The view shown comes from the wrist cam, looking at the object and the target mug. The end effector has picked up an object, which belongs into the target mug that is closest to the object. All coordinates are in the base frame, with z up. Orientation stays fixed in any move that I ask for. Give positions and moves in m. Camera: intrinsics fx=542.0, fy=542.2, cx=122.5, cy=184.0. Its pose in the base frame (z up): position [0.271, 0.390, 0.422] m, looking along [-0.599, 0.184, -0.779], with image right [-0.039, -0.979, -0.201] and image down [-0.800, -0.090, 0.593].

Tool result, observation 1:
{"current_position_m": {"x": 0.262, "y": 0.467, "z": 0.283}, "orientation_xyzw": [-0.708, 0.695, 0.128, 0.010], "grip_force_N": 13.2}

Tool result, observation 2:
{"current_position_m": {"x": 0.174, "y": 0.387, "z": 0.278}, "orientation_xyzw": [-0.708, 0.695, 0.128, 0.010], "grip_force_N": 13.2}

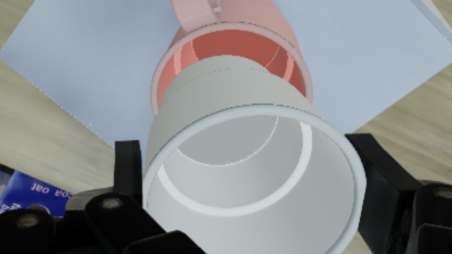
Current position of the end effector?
{"x": 0.174, "y": 0.387, "z": 0.278}
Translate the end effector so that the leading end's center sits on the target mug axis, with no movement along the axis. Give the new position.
{"x": 0.175, "y": 0.384, "z": 0.278}
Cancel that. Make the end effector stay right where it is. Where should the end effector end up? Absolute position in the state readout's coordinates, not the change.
{"x": 0.174, "y": 0.387, "z": 0.278}
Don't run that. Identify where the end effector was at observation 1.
{"x": 0.262, "y": 0.467, "z": 0.283}
